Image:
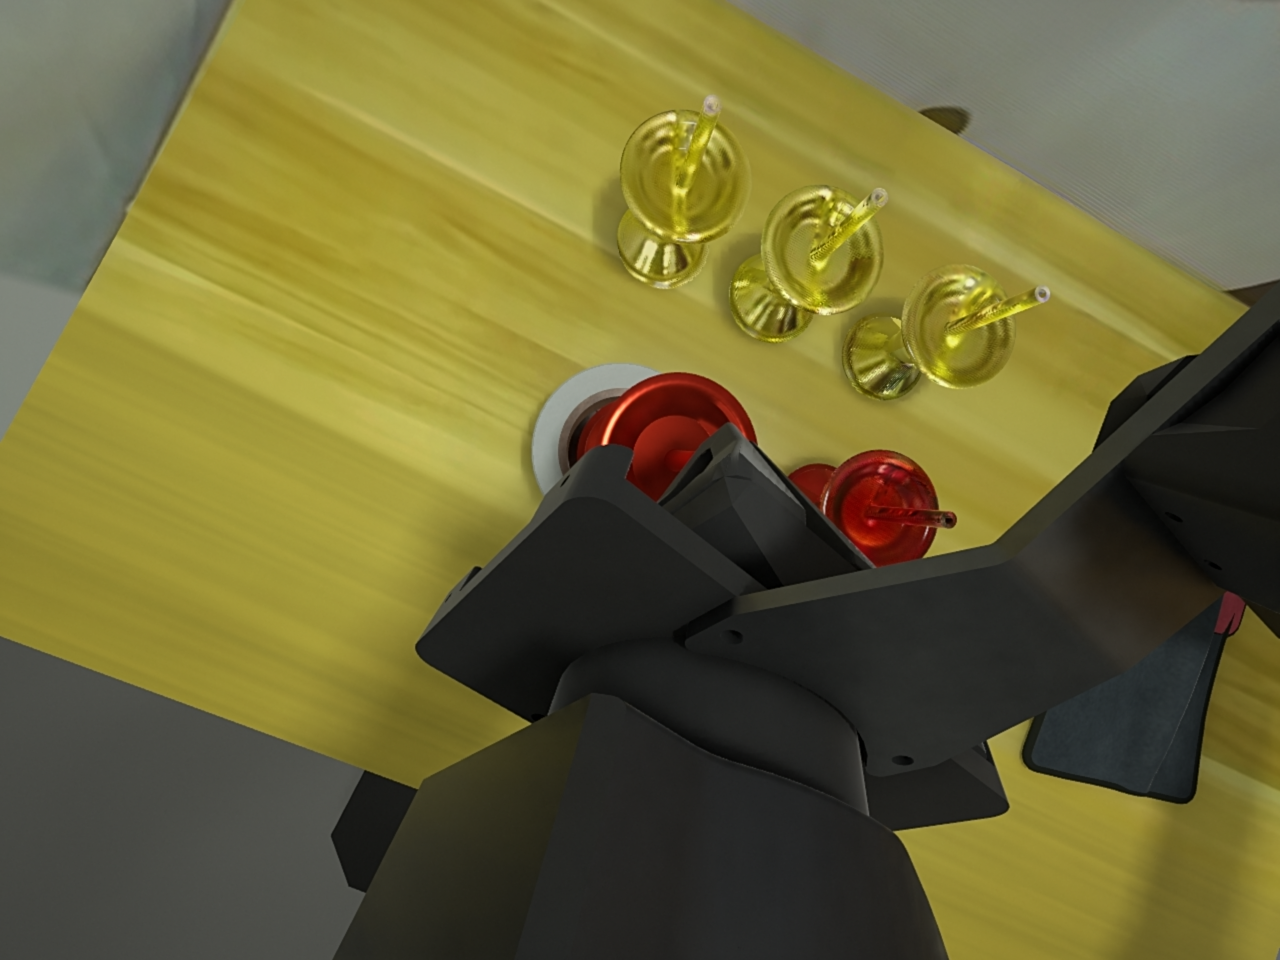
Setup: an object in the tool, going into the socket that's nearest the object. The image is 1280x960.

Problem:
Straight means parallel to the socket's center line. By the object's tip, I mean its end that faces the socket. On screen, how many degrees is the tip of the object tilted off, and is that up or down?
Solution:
4°, up
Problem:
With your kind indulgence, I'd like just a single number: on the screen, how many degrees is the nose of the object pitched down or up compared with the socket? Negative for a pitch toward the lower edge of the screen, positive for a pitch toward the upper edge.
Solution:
+4°
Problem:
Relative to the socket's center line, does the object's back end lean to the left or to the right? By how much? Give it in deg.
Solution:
right, 9°
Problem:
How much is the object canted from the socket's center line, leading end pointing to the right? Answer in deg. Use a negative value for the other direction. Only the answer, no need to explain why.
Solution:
-9
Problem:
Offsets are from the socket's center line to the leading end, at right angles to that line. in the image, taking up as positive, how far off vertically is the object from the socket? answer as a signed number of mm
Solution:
-3.1 mm
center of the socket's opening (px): (622, 451)
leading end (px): (633, 456)
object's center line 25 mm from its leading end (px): (646, 457)
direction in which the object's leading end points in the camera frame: [-0.27, -0.07, 0.96]
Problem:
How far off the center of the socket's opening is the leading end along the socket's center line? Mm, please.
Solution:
Hard to tell when looking along the axis: probably 0 to 30 mm. A look from the side would help.
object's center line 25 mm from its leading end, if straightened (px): (638, 453)
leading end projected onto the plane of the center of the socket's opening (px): (631, 457)
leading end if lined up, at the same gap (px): (624, 450)
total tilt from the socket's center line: 10°
